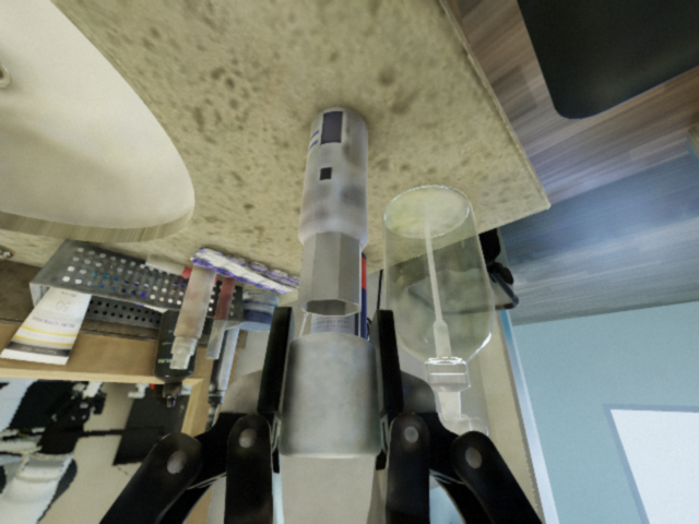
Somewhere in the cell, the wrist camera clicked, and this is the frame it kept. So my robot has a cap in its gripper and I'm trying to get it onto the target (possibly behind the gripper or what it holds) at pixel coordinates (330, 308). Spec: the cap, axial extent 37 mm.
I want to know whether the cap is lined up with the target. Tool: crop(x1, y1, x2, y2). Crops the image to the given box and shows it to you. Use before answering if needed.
crop(220, 250, 490, 520)
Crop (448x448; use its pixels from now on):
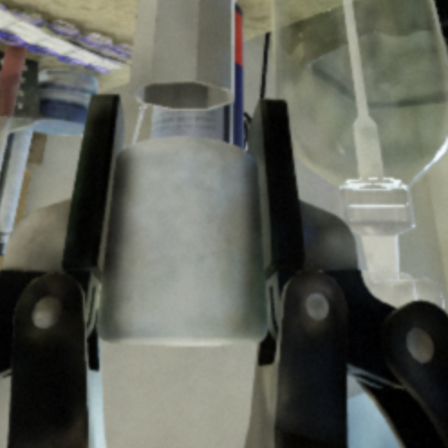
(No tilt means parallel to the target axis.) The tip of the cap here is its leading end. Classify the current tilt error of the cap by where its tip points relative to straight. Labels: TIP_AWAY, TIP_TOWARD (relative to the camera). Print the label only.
TIP_AWAY
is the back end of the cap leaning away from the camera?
no
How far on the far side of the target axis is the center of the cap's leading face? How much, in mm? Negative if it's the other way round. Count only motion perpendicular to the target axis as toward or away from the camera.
-6
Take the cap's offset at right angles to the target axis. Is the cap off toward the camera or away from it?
toward
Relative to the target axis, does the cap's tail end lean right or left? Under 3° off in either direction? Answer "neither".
neither
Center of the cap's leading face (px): (186, 161)
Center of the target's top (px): (182, 96)
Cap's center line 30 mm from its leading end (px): (181, 303)
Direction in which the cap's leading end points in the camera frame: [0.00, -0.79, 0.61]
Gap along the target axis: 18 mm
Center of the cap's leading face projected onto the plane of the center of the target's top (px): (189, 90)
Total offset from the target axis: 7 mm
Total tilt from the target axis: 11.5°
